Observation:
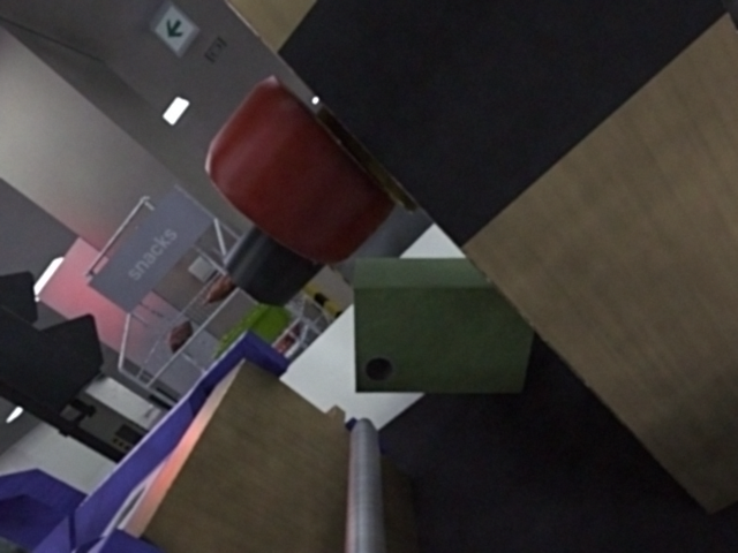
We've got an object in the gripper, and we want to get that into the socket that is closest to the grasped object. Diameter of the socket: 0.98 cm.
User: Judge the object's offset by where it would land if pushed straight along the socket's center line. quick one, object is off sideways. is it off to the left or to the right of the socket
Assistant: to the left
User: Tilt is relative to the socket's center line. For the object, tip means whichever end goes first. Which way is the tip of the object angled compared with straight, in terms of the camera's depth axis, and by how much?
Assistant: Away from the camera, 8.8°
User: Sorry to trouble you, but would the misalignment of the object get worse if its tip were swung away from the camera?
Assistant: Yes
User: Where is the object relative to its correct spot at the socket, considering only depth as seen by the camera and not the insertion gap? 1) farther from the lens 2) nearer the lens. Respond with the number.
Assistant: 1
